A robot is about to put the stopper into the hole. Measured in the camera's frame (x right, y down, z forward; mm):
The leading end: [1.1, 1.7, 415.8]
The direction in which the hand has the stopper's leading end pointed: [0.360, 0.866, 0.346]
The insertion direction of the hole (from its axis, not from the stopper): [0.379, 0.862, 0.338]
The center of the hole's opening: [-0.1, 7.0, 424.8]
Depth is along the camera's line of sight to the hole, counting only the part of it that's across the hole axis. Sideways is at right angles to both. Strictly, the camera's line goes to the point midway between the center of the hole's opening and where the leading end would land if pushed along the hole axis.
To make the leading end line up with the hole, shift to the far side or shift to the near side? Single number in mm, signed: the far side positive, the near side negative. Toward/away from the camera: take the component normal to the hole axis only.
7

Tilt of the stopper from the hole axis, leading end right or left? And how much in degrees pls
1° left

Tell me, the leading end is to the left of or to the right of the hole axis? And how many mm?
3 mm right

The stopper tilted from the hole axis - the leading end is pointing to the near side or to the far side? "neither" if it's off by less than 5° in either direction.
neither
